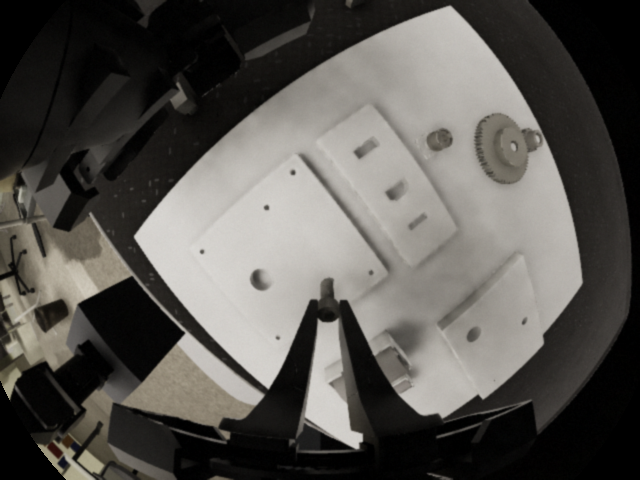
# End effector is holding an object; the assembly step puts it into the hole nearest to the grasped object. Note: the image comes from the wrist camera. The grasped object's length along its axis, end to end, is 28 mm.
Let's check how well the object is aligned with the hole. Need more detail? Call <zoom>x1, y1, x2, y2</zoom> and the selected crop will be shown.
<zoom>280, 240, 380, 340</zoom>
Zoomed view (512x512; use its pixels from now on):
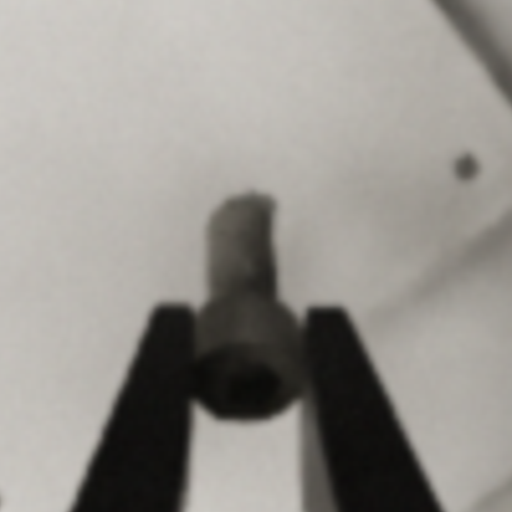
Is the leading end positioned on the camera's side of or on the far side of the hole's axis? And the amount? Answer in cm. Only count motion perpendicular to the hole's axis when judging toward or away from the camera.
0.7 cm to the camera's side
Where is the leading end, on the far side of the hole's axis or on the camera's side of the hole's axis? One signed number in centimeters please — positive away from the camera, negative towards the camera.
-0.7
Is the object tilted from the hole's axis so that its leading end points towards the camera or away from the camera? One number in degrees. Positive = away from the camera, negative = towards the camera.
-16
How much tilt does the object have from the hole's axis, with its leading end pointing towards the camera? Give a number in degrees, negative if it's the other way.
16
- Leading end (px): (239, 224)
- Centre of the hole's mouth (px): (249, 221)
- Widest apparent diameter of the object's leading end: 65 px
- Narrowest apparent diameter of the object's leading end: 51 px
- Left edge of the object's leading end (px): (206, 227)
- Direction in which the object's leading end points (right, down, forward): [-0.01, -0.45, 0.89]
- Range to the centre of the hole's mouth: 17.6 cm
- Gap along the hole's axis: 2.0 cm
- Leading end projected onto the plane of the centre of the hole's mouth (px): (235, 174)
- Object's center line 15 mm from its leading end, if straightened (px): (242, 271)
